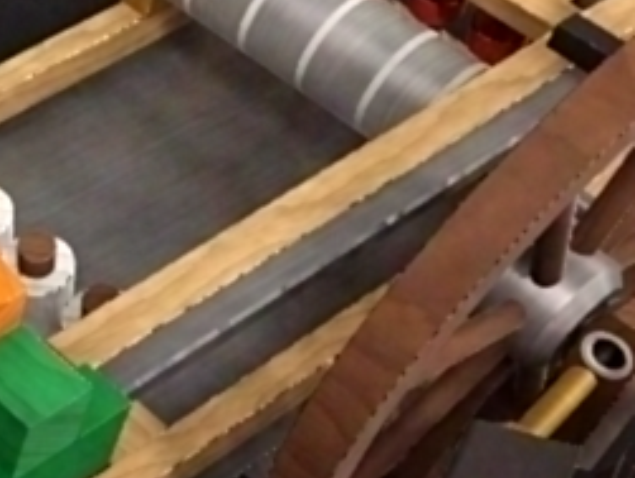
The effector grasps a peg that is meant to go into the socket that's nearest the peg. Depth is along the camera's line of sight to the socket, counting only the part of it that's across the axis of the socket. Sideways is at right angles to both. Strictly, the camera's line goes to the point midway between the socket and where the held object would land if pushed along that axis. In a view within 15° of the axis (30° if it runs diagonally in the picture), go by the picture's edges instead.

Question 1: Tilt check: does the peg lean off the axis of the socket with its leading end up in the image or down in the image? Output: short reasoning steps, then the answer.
Leading end at (584, 374)
10 mm back along its center line: (551, 409)
If it were straight, that would be at (548, 402)
The difference has a component of 7.8 px down in the image
At about 6.29 px/mm, that's 7.8 / 6.29 = 1.2 mm
Its rear end leans asin(1.2 / 10) = 7° that way, so its leading end points up in the image
So: Up
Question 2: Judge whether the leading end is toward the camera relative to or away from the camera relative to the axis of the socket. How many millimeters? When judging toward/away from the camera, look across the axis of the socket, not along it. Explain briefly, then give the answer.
Leading end at (584, 374), socket at (607, 355)
Gap along the axis ≈ 7.2 mm
Pushed straight in, it lands at (609, 355)
Its miss has a component of 1.4 px toward the camera
Scale that way ≈ 4.56 px/mm
Offset = 1.4 / 4.56 = 0.3 mm
So: Toward, 0.3 mm
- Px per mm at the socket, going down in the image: 6.2
